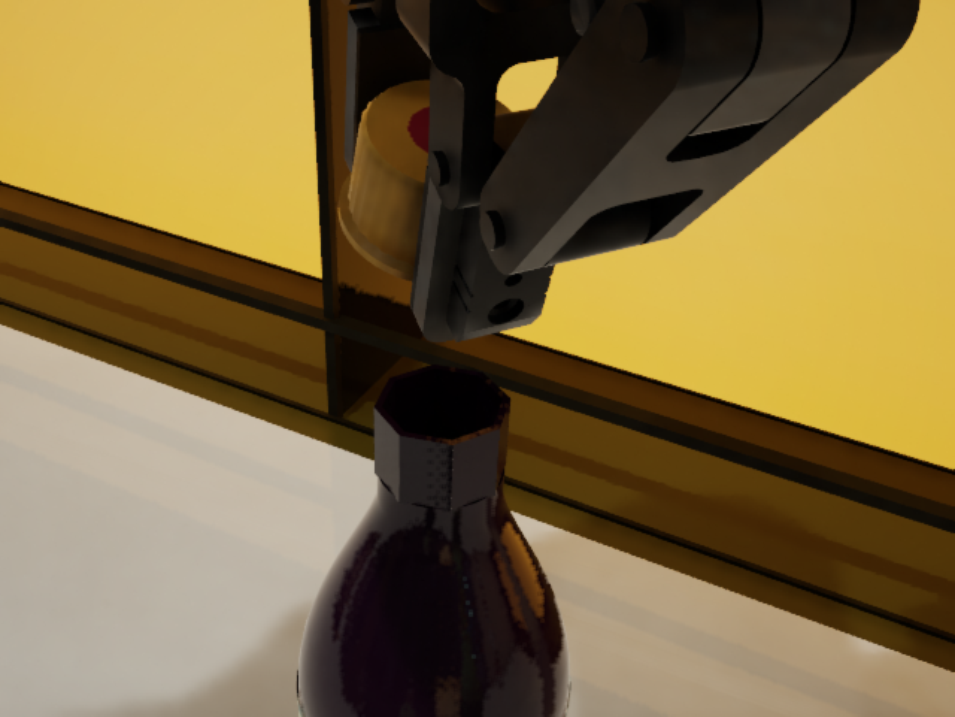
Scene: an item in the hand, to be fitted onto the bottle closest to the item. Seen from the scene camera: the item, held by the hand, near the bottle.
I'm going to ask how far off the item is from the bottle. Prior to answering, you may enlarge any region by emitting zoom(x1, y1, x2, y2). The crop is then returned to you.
zoom(210, 50, 680, 520)
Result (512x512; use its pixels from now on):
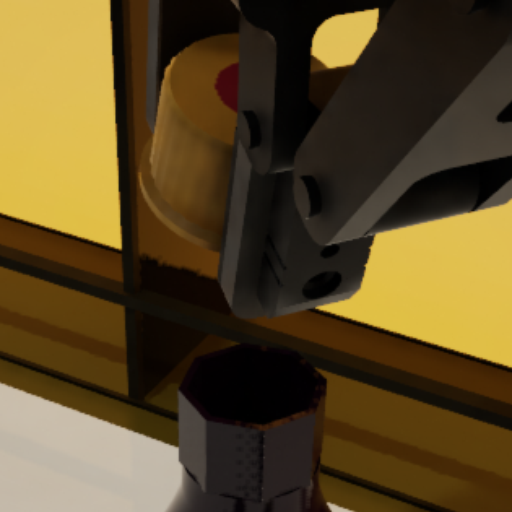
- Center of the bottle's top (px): [253, 383]
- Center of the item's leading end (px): [237, 183]
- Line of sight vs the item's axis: 47°
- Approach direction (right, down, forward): [-0.04, 0.83, 0.56]
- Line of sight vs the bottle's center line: 54°
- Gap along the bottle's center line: 33.3 mm
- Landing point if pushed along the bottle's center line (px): [235, 347]
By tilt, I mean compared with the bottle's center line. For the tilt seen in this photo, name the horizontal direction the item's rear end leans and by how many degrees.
Right, 9°
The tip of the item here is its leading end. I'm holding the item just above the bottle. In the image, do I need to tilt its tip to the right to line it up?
Yes
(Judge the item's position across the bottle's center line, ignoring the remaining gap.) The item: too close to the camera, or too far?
Too far
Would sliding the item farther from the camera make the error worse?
Yes
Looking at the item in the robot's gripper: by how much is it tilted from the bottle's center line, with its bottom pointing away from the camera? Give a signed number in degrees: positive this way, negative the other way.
17
